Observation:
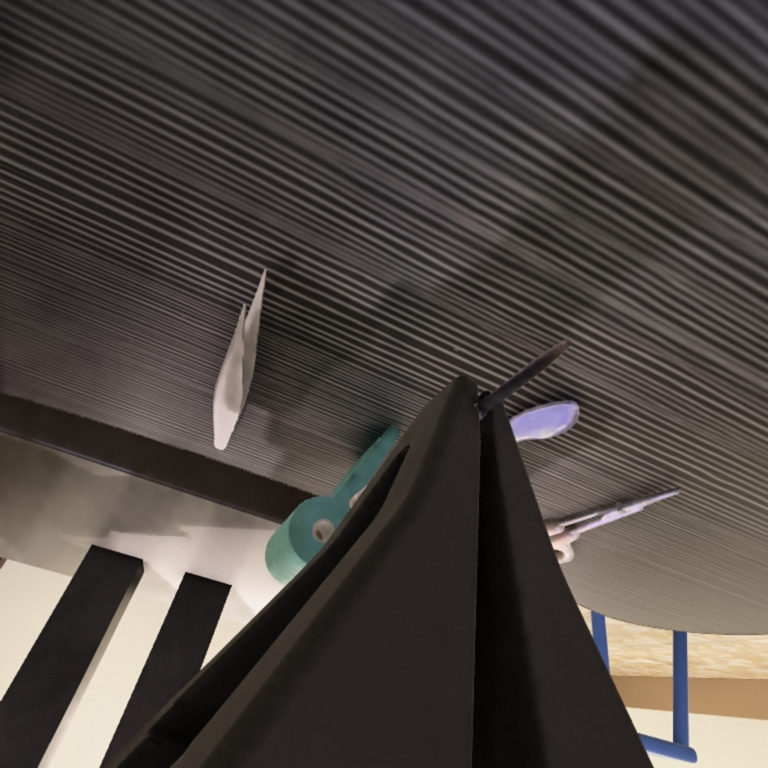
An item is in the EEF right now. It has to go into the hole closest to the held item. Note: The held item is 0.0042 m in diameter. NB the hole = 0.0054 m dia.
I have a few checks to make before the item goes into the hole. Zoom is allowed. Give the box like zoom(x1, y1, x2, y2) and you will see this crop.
zoom(280, 470, 380, 570)
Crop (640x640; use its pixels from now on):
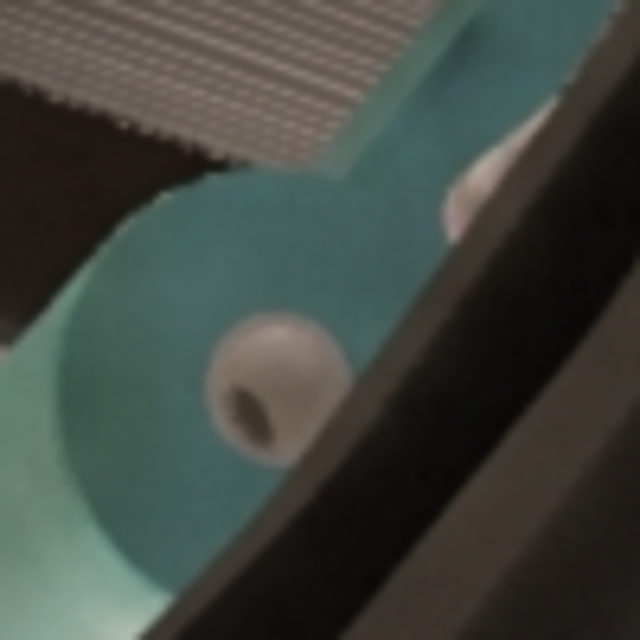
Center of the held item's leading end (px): (490, 221)
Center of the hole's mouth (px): (279, 387)
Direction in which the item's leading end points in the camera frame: [-0.40, 0.48, 0.78]
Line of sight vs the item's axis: 25 degrees
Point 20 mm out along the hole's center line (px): (428, 267)
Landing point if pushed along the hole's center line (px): (320, 358)
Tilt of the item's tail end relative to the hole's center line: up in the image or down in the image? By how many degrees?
Can't tell exactly from this view: probably between 26 degrees up and 17 degrees down. A closer look or another angle would help.
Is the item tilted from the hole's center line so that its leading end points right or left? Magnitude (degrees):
Can't tell exactly from this view: somewhere between 14 degrees left and 29 degrees right. A closer look or another angle would help.
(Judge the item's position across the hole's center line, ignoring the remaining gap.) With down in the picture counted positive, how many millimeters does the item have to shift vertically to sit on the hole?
1 mm
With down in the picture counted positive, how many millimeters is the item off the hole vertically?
-1 mm
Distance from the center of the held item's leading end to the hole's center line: 0.2 cm
